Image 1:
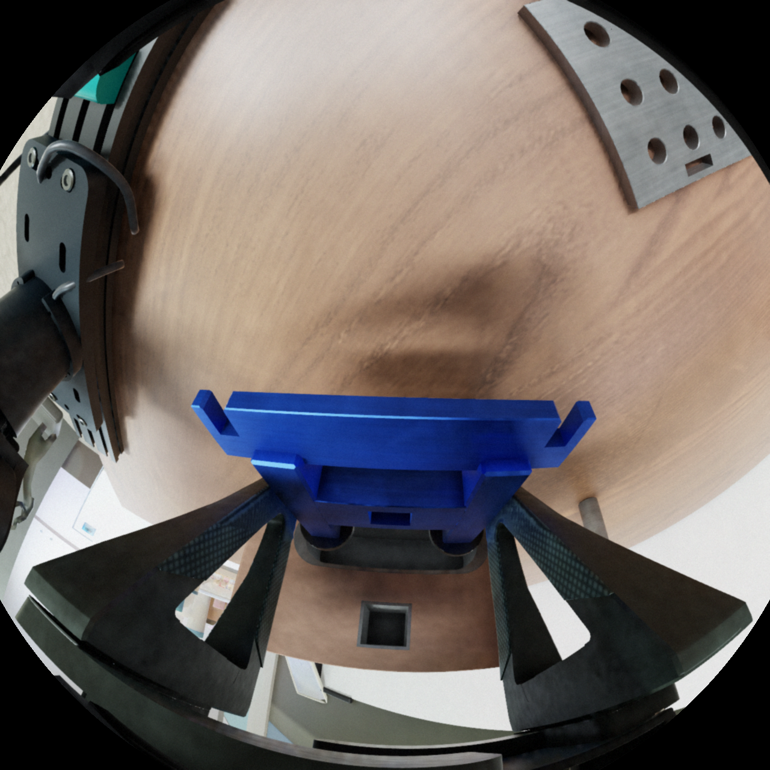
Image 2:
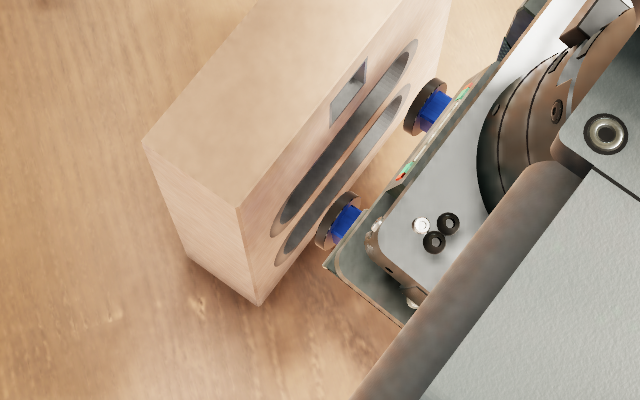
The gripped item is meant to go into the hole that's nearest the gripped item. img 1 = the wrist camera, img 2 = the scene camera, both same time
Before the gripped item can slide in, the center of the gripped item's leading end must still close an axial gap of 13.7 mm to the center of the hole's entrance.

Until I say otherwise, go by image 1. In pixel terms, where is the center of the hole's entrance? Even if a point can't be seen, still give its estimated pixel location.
(391,542)

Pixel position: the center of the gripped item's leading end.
(391,530)

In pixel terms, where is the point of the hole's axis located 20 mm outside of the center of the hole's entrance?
(390,526)

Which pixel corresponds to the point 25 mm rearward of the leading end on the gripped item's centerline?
(391,510)

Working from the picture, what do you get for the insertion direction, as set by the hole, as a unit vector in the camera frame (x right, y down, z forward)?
[0.02, 0.75, 0.66]

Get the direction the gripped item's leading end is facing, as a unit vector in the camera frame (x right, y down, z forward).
[0.02, 0.68, 0.73]

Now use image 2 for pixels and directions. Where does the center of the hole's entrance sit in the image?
(345,137)

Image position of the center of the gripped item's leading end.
(377,159)

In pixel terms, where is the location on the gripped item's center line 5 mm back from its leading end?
(389,167)

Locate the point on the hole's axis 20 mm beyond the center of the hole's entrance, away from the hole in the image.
(392,168)

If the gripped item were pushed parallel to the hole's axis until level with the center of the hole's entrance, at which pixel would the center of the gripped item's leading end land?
(345,138)

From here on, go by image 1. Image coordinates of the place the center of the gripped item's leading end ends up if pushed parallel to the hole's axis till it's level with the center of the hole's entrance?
(391,541)

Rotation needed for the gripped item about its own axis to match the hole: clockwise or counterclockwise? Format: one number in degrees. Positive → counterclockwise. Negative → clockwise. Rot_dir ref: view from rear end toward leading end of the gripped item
-0.6

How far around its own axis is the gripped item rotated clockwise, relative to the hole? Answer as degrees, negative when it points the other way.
-0.6

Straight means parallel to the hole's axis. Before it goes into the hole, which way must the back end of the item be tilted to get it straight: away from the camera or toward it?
The back end must be tilted 5.4° away from the camera.

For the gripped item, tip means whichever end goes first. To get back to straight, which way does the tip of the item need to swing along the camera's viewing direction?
Toward the camera
